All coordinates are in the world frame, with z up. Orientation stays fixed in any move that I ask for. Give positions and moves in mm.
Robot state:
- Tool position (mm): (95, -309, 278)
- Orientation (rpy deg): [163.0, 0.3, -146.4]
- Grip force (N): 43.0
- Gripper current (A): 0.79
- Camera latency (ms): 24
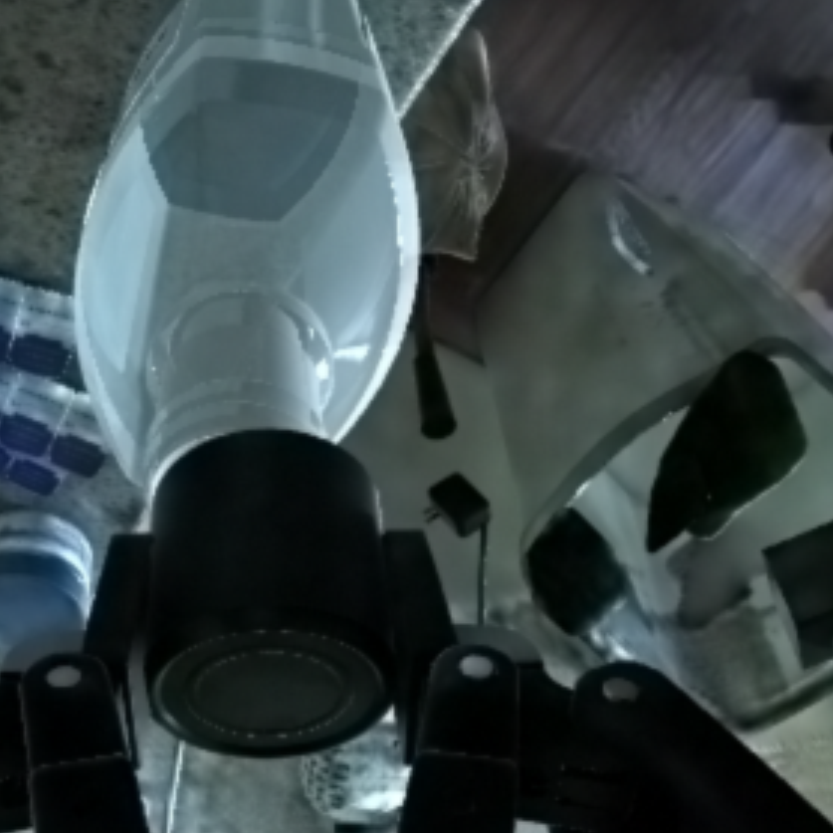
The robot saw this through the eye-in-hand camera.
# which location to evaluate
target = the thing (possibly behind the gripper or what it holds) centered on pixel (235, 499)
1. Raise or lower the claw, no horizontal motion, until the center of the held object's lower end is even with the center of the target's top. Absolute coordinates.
(95, -309, 273)
